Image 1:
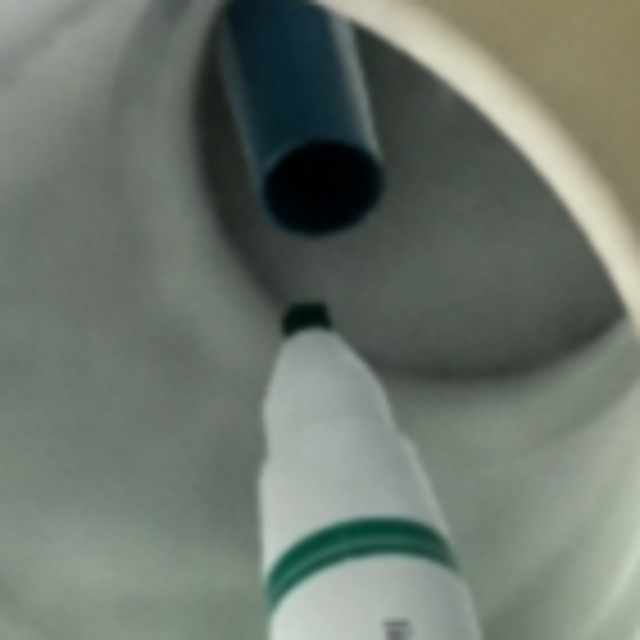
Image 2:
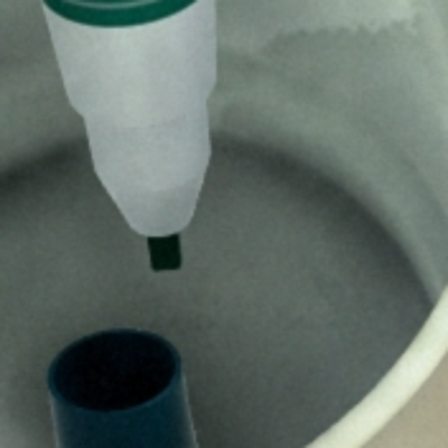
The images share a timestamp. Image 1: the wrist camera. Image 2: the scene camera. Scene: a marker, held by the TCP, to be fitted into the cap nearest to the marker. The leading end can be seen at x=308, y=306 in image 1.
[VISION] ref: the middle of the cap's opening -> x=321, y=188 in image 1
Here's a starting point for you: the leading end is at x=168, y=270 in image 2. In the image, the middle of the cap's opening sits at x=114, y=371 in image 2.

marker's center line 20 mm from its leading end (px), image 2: x=146, y=116
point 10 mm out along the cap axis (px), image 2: x=103, y=298
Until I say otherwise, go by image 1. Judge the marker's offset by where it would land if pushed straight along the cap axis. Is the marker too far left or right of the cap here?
left
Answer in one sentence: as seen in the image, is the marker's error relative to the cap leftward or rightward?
Its error is leftward.
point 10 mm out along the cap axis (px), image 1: x=335, y=243
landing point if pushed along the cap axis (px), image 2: x=181, y=360
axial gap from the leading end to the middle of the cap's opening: 12.3 mm
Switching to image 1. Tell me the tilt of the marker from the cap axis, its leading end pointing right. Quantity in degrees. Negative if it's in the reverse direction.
-0.2
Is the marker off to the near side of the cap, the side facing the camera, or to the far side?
far
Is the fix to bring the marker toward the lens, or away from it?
Toward the lens, 5.8 mm.
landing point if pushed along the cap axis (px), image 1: x=293, y=235
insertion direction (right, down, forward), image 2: [0.07, 0.78, 0.63]
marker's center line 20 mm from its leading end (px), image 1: x=338, y=440
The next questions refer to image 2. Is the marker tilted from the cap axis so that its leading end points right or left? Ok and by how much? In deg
0.1 deg left
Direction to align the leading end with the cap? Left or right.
left
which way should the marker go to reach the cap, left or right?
left
